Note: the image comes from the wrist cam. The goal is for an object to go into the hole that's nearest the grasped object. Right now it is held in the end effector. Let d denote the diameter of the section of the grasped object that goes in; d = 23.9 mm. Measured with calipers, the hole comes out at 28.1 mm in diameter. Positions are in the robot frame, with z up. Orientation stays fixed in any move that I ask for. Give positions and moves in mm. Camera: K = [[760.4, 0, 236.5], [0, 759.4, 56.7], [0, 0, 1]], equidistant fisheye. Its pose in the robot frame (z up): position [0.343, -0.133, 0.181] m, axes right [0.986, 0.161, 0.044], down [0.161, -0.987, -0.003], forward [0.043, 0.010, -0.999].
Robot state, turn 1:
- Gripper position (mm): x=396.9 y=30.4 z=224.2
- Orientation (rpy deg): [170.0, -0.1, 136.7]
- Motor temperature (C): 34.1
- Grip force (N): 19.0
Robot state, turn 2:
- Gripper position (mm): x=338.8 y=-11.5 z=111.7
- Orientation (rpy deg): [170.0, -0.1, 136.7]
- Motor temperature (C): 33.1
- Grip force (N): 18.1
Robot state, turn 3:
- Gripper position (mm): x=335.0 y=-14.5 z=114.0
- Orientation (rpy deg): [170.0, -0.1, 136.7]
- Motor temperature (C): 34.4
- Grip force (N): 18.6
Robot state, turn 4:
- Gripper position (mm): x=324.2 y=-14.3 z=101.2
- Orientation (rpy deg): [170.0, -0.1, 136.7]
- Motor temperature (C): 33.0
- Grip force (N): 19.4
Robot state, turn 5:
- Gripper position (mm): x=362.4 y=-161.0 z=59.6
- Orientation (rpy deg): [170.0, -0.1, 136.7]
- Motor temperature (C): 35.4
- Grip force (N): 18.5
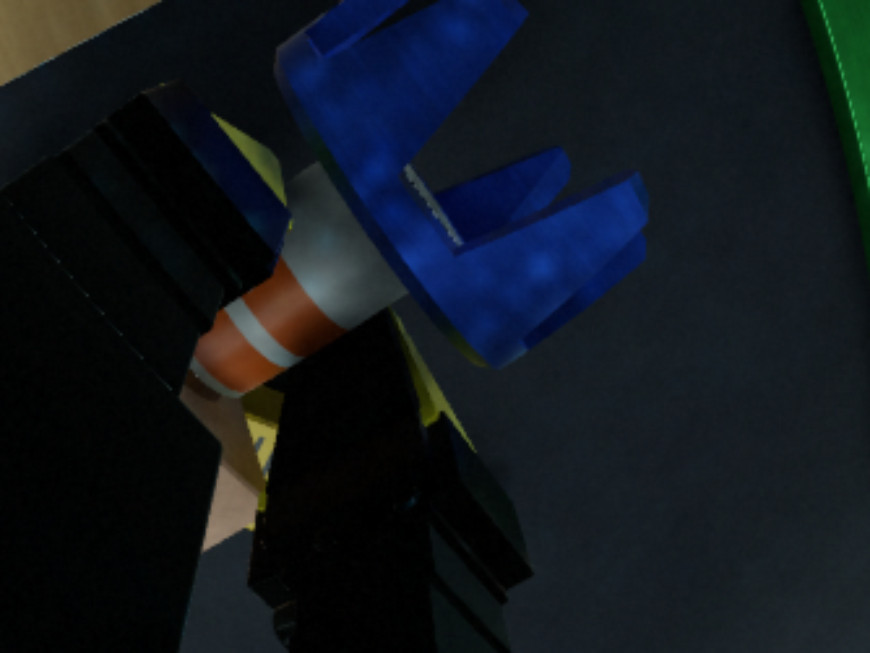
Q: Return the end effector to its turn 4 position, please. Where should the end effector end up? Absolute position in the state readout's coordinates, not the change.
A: x=324.2 y=-14.3 z=101.2
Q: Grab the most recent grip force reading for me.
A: 18.5 N
